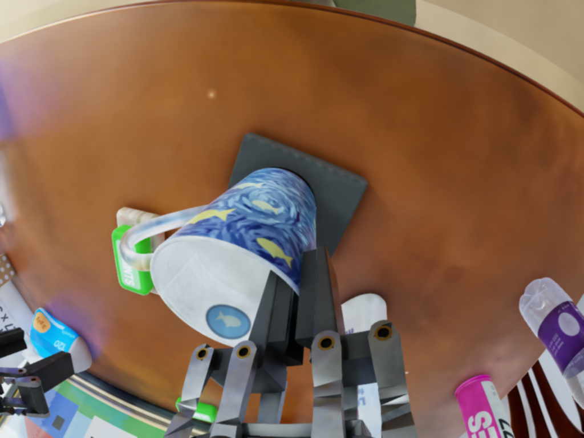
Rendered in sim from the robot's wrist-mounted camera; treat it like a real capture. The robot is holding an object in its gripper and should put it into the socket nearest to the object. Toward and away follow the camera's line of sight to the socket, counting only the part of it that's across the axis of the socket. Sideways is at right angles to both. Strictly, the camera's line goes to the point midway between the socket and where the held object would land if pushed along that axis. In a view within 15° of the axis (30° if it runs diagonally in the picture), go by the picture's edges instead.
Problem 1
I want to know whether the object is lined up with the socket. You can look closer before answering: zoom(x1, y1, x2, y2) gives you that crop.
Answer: zoom(150, 60, 440, 350)
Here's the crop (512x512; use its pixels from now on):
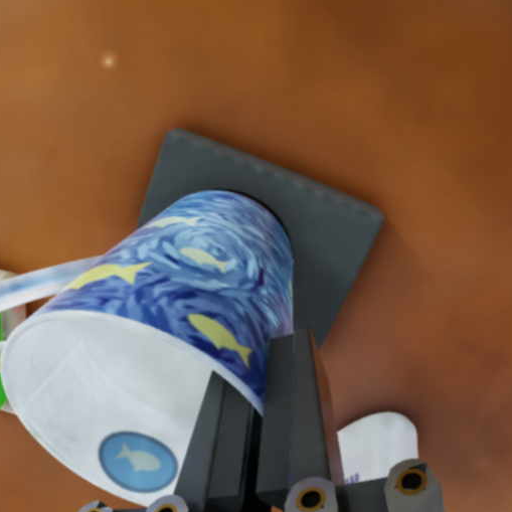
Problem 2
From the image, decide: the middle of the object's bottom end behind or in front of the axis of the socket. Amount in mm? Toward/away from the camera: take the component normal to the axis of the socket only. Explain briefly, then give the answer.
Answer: Leading end at (224, 251), socket at (223, 257)
Gap along the axis ≈ 18.7 mm
Pushed straight in, it lands at (230, 239)
Its miss has a component of 19.1 px toward the viewer
Scale that way ≈ 1.86 px/mm
Offset = 19.1 / 1.86 = 10.3 mm
Answer: in front, 10.3 mm
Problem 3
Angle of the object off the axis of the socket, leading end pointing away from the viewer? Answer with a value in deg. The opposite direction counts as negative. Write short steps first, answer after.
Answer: If it were straight, the object would be seen about 21° from end-on
It's seen about 36° from end-on
Its rear end leans 36 - 21 = 15° away from the viewer, so its leading end points toward the viewer
Answer: -15
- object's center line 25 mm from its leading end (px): (208, 282)
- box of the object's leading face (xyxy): [160, 189, 292, 305]
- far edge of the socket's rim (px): (196, 311)
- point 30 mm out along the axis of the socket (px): (212, 279)
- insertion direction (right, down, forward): [0.12, -0.38, 0.92]
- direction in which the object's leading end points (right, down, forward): [0.23, -0.57, 0.79]
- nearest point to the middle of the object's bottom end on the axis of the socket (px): (217, 270)
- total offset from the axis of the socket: 10.3 mm
